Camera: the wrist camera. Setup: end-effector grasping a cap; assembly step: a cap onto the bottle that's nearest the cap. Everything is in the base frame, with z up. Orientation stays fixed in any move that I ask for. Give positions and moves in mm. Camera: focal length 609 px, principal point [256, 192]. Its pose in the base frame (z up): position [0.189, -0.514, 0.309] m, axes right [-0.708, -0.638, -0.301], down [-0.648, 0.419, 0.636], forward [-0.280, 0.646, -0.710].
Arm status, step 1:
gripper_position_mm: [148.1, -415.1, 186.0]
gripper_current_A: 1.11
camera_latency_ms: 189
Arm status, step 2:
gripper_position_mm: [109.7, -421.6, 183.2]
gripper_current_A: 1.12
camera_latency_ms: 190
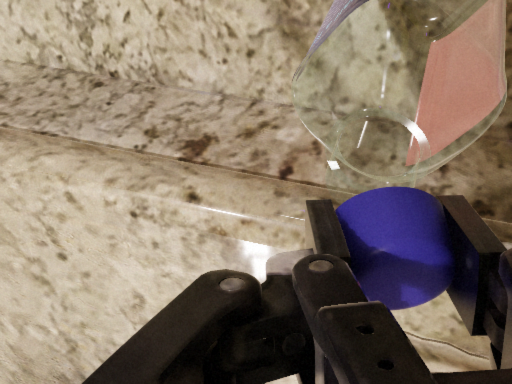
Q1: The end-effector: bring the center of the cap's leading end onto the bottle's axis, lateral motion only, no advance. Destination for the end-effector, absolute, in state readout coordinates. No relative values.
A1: [116.1, -418.4, 183.2]
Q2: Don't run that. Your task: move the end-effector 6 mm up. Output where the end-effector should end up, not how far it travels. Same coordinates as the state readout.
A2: [109.7, -421.6, 189.2]
